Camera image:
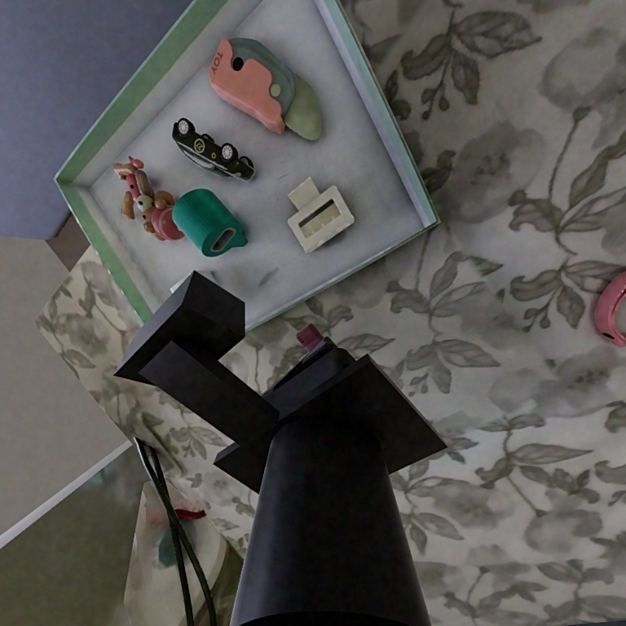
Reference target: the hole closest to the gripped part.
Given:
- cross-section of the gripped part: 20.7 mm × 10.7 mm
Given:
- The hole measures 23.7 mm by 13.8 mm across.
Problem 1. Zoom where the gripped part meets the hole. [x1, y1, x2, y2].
[180, 190, 350, 360]
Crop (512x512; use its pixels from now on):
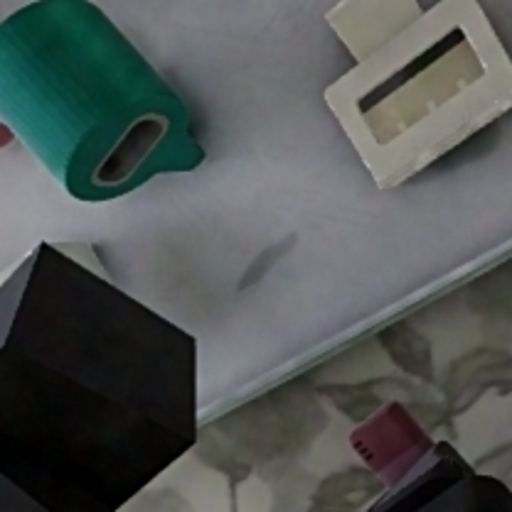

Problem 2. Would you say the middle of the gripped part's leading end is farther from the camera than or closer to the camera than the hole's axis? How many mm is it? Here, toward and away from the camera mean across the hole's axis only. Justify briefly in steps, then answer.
Leading end at (369,417), hole at (130,151)
Gap along the axis ≈ 103.1 mm
Pushed straight in, it lands at (143,166)
Its miss has a component of 19.4 px farther from the camera
Scale that way ≈ 1.72 px/mm
Offset = 19.4 / 1.72 = 11.3 mm
Answer: farther, 11.3 mm

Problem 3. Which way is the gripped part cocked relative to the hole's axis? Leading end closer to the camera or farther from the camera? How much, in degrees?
closer, 5°

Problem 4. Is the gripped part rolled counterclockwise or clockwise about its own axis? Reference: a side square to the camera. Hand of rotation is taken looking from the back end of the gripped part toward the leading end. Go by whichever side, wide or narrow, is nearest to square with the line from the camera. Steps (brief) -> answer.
Across its leading end, its midline runs from (347,435) to (392,399)
Square to the camera, that would run from (345,438) to (393,396)
So it's rolled about 22° counterclockwise
Answer: counterclockwise

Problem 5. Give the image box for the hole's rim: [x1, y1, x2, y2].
[97, 119, 163, 181]

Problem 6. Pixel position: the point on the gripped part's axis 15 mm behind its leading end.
(401,453)

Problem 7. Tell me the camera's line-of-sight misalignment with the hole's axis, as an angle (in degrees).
63°

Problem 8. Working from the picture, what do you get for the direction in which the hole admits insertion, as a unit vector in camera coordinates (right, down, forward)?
[-0.67, -0.75, -0.02]

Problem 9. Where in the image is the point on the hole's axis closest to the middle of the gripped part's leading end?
(371,418)
